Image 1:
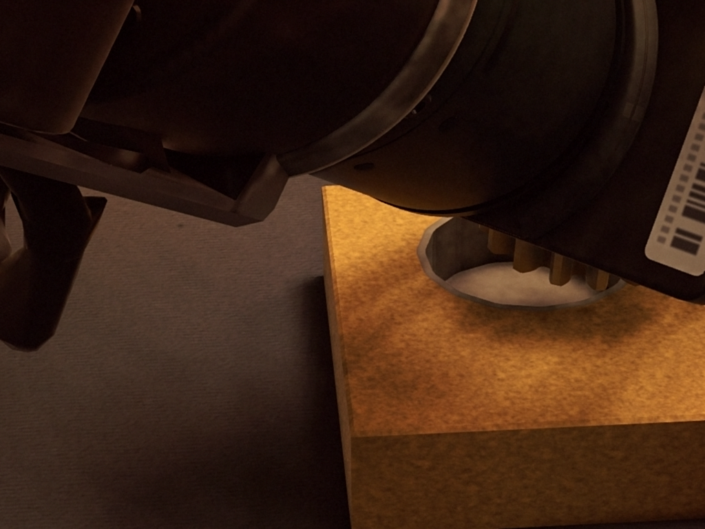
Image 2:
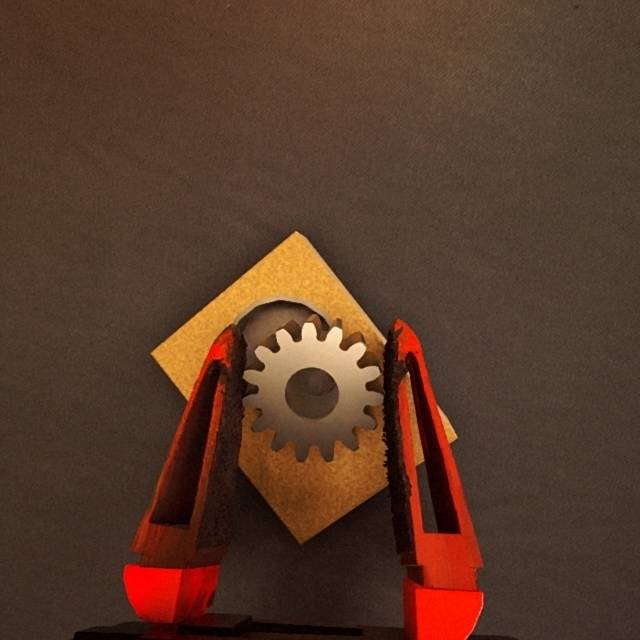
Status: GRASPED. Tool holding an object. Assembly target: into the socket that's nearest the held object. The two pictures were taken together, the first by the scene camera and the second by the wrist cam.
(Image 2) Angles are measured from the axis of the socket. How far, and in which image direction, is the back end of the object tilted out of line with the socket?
4° to the right
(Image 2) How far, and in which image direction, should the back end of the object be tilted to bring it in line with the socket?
4° to the left
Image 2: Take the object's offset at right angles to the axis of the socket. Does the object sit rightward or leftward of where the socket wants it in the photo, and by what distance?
Rightward, 14.7 mm
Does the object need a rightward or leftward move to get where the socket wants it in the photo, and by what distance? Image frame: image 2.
Leftward, 14.7 mm
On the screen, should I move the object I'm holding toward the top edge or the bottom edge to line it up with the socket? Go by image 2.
top
